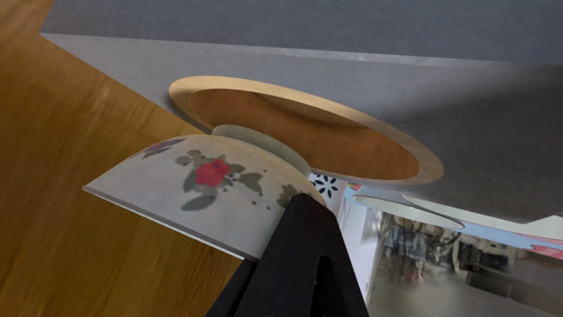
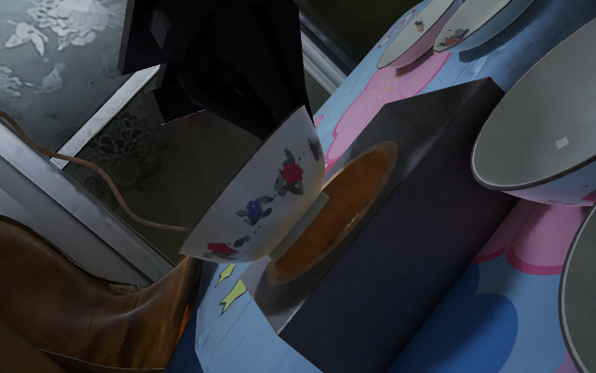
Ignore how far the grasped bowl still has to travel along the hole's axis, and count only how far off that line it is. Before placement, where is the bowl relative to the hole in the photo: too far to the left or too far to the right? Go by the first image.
It's too far to the left.
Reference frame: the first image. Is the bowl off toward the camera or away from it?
away
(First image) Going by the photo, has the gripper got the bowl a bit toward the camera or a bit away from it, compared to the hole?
A bit away from the camera, 11.6 mm.
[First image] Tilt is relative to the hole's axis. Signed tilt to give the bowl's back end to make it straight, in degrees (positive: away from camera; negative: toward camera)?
+10°
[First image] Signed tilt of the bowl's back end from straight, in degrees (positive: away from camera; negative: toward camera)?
-10°
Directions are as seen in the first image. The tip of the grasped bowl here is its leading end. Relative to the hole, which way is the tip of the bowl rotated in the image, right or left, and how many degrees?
Right, 5 degrees
